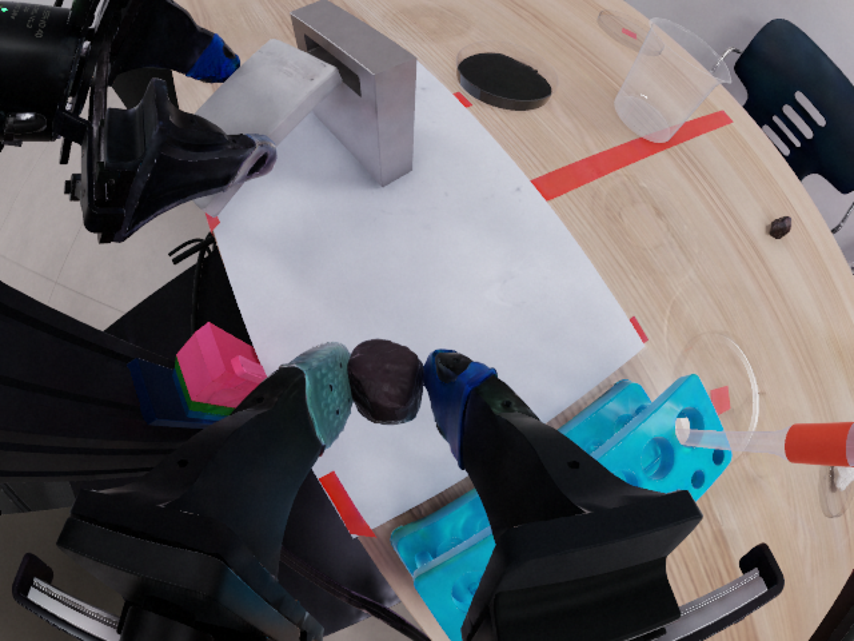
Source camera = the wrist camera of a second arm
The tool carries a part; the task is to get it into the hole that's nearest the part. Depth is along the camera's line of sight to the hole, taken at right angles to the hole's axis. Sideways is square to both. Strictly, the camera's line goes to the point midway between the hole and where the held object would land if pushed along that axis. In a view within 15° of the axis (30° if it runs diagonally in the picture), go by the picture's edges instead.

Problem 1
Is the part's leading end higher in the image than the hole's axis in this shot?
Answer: yes
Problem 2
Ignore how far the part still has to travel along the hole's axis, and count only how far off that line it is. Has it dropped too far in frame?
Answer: No
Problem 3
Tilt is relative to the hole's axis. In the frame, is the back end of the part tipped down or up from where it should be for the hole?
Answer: down
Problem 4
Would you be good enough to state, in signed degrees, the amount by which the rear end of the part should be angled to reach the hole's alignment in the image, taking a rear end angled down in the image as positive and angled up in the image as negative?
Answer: -17°
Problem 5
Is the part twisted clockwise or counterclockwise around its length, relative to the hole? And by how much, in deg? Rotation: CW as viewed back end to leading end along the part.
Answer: 3° clockwise
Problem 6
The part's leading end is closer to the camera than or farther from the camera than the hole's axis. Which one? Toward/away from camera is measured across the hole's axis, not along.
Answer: farther
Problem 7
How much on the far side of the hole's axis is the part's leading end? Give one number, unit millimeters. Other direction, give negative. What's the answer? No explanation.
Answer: 10.4
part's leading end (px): (306, 56)
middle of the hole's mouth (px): (330, 62)
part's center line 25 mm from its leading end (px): (275, 84)
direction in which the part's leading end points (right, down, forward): [0.64, -0.76, 0.03]
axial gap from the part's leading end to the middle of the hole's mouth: 7.9 mm
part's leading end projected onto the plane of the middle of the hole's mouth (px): (318, 51)
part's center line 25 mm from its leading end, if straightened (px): (268, 75)
